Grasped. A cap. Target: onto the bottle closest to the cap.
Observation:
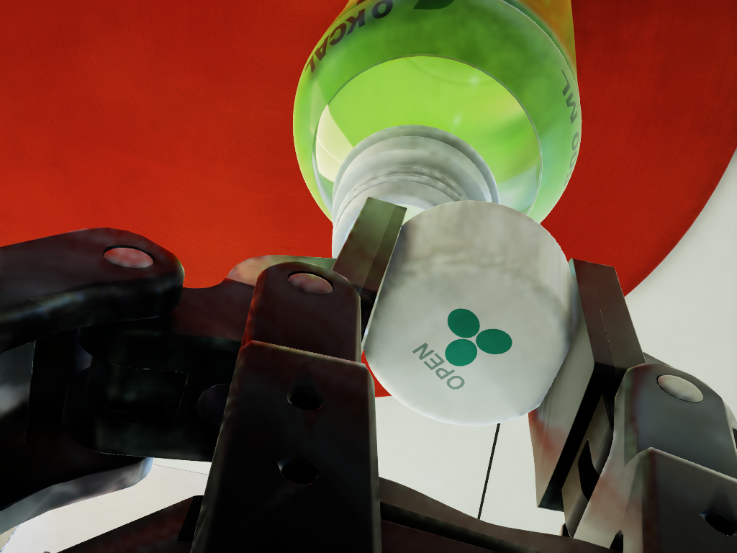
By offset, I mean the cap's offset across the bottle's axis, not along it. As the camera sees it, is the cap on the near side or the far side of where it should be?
the near side

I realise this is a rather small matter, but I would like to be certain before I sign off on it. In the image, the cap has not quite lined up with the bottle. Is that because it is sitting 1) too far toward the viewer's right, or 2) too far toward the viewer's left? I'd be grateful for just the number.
1

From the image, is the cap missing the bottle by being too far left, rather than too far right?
No
